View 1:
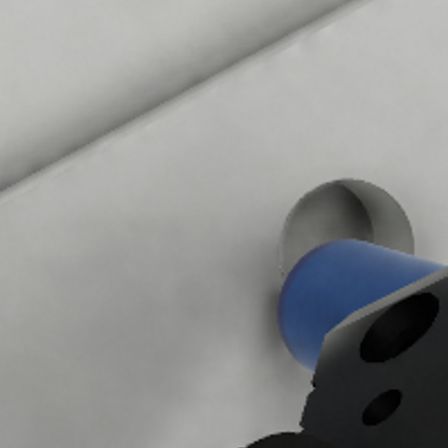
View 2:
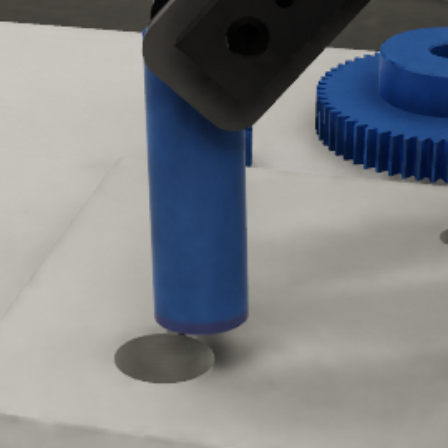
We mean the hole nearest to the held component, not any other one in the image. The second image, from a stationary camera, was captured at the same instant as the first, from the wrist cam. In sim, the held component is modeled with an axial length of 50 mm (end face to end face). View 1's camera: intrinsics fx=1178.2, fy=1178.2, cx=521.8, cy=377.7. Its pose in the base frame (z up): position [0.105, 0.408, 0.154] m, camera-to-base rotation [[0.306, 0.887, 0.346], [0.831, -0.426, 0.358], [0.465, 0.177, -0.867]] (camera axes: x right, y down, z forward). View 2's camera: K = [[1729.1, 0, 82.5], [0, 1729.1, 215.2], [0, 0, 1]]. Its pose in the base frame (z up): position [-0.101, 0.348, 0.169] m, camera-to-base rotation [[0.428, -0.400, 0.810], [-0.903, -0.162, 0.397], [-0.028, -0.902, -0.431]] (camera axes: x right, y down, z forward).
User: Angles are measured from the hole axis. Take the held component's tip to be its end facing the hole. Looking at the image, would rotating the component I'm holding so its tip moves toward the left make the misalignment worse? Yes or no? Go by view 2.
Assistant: No
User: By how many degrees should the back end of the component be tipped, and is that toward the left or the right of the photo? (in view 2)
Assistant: 1.7°, toward the right.
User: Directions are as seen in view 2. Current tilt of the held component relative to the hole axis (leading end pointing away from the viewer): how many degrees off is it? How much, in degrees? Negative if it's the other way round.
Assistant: -5.9
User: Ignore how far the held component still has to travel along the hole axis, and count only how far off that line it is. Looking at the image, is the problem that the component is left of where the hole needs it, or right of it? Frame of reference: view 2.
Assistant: It's right of it.
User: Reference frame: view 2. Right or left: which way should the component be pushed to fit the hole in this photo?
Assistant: It should be pushed to the left.
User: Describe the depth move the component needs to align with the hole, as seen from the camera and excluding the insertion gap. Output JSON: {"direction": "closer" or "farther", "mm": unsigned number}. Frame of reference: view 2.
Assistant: {"direction": "closer", "mm": 2.1}
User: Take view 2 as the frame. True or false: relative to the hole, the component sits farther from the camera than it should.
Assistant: True
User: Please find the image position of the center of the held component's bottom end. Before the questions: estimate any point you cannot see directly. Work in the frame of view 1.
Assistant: (342, 308)
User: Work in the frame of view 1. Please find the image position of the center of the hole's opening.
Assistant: (348, 251)
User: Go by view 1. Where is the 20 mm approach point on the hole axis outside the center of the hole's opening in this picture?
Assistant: (413, 267)
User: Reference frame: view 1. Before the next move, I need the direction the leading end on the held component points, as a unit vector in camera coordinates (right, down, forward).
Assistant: [-0.54, -0.22, 0.81]
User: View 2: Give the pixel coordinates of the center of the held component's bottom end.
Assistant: (201, 317)
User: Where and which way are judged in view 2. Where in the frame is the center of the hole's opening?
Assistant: (164, 357)
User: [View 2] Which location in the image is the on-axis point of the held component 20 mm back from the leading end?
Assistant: (198, 206)
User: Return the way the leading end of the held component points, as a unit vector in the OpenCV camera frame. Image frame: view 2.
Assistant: [0.05, 0.94, 0.33]
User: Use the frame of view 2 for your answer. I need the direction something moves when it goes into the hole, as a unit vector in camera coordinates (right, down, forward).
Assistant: [0.03, 0.90, 0.43]
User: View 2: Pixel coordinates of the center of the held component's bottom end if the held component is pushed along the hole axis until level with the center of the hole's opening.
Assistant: (201, 351)
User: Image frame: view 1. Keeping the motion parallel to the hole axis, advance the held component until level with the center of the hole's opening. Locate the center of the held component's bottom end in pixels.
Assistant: (324, 301)
